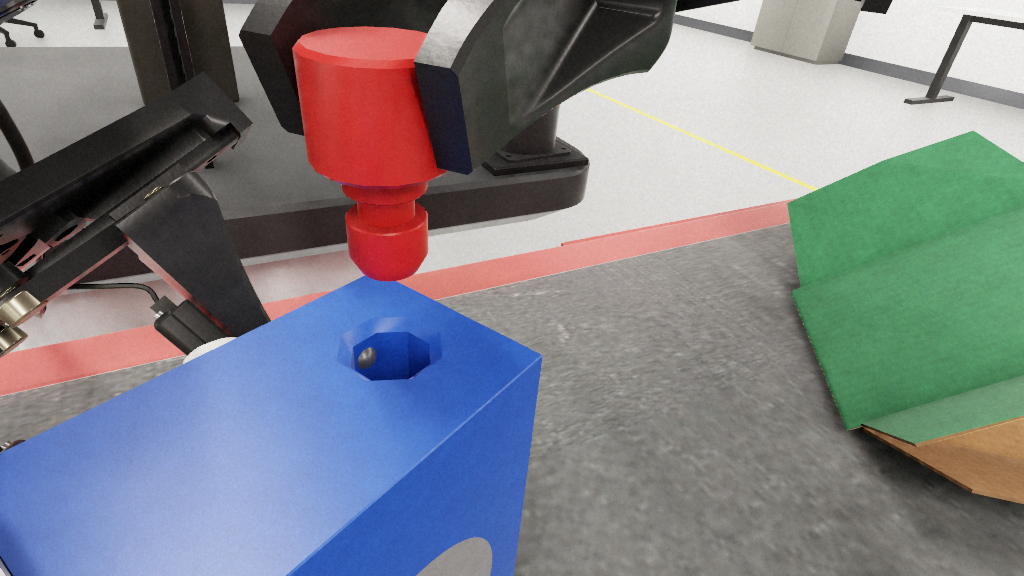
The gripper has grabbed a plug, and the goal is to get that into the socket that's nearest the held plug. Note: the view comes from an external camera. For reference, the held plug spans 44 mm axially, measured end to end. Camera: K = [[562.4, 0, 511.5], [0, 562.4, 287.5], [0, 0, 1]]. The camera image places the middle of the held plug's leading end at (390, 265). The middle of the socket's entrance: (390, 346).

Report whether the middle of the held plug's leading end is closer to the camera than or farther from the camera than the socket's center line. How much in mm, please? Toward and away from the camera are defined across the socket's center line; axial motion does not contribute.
farther, 4.8 mm
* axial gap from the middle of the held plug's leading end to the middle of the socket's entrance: 17.7 mm
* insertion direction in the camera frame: [-0.08, 0.84, 0.54]
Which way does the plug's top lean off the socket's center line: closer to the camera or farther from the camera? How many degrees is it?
closer, 2.1°
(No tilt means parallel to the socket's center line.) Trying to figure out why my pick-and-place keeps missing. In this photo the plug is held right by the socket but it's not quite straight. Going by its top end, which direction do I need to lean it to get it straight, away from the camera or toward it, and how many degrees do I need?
Away from the camera, 2.1°
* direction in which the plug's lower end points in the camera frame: [-0.07, 0.82, 0.57]
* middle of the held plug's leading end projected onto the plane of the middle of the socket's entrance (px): (392, 333)
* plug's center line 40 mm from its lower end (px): (378, 66)
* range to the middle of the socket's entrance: 12.7 cm
